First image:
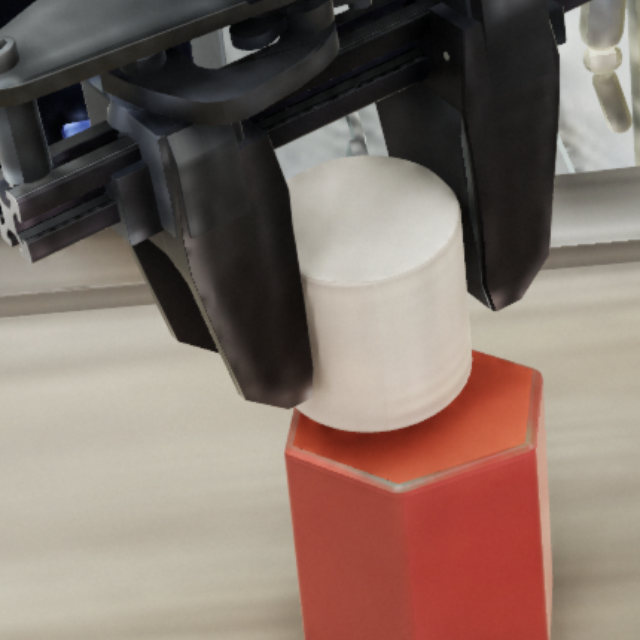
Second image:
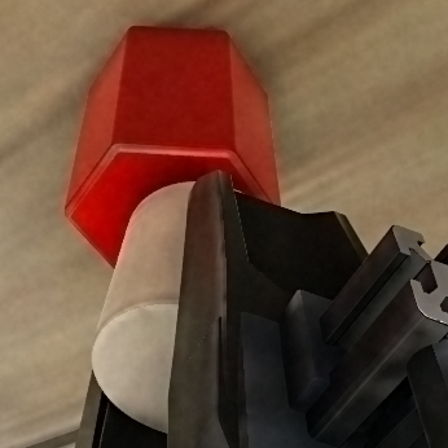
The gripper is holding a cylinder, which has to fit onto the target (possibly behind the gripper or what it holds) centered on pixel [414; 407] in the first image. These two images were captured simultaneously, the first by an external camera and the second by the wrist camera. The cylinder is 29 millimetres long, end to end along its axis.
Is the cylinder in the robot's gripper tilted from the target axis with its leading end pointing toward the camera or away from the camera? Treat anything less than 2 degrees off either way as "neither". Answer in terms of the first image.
away

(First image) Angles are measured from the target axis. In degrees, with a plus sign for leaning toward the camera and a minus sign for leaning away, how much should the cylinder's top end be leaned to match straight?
-11°

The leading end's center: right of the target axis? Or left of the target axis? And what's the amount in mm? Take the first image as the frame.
left, 5.3 mm

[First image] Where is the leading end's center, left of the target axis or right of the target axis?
left

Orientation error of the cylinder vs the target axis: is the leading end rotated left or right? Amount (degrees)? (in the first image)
right, 1 degree

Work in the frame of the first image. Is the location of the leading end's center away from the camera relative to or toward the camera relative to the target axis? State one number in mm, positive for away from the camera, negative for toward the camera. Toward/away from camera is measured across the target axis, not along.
3.1

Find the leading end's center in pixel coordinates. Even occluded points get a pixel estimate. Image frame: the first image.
x=375, y=368

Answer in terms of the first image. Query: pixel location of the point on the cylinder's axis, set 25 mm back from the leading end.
x=361, y=239

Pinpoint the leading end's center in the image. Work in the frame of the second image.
x=204, y=243

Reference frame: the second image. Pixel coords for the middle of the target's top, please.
x=172, y=222

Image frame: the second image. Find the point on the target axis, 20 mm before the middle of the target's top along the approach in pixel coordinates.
x=167, y=312

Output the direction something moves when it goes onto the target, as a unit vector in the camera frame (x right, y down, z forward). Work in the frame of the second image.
[0.08, -0.58, 0.81]

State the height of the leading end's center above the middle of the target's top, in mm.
5.4 mm

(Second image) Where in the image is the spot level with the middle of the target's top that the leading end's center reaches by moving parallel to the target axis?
x=204, y=220

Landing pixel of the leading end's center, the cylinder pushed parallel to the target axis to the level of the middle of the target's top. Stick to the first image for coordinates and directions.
x=378, y=399

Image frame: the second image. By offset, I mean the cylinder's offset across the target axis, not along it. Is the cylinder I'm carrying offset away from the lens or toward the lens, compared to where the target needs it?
It's offset toward the lens.

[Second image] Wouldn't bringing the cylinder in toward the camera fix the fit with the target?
No

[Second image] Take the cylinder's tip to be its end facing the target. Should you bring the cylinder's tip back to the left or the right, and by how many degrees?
The left, 6°

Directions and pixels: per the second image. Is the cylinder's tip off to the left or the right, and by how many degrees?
The right, 6°

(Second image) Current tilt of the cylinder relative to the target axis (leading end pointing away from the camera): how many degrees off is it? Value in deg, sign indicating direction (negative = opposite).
9

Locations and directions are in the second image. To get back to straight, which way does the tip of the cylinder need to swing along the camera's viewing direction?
Toward the camera
